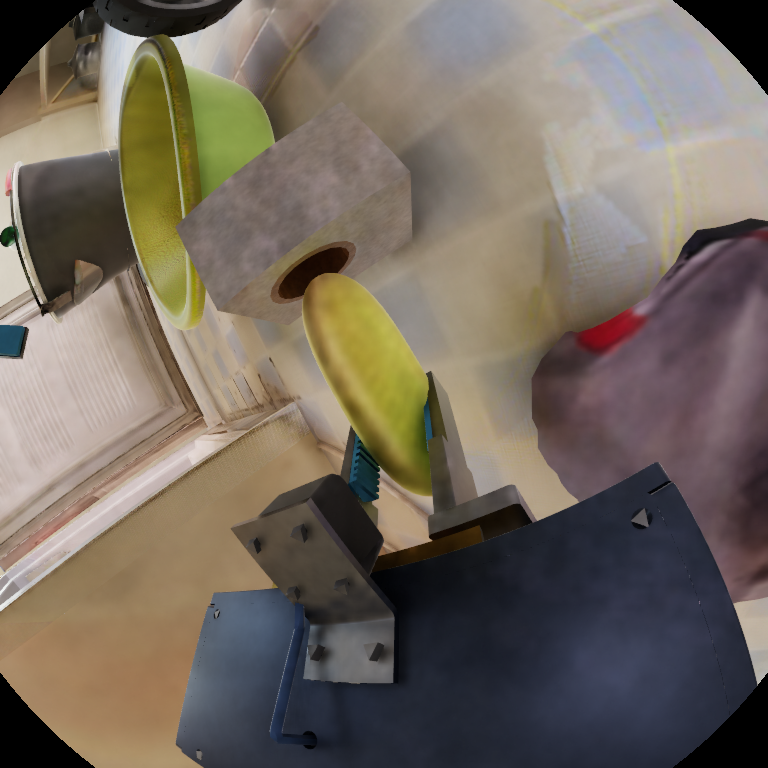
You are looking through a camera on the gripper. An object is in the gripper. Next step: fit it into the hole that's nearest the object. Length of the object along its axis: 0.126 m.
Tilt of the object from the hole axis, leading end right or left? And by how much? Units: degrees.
4° right
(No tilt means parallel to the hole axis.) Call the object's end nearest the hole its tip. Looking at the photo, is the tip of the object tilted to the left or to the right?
To the right.
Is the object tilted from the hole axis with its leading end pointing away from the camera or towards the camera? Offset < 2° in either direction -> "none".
Away
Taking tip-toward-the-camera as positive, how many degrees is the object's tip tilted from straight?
-5 degrees
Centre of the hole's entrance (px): (314, 274)
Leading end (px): (319, 278)
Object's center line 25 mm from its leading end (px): (341, 317)
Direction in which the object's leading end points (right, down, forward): [-0.49, -0.87, 0.06]
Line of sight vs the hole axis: 69°
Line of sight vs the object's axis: 65°
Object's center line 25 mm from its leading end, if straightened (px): (344, 316)
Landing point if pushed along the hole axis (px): (316, 273)
